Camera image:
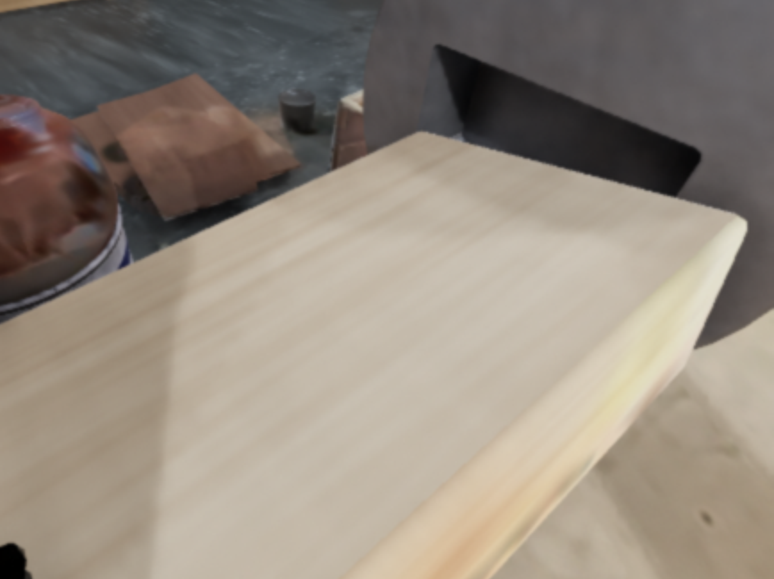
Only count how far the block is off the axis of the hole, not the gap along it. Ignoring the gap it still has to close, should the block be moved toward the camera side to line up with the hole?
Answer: No

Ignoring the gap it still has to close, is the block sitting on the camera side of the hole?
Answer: Yes

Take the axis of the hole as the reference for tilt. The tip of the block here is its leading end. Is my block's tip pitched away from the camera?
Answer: No.

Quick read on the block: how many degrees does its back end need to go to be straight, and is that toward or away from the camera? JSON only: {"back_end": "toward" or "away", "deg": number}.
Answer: {"back_end": "toward", "deg": 3}

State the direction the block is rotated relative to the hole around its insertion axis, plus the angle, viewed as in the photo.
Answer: counterclockwise, 13°

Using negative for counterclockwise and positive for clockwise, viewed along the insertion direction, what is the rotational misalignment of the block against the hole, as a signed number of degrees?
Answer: -13°

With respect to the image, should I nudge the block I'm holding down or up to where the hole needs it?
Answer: up

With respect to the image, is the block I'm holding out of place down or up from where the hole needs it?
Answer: down

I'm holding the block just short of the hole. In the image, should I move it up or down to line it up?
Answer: up
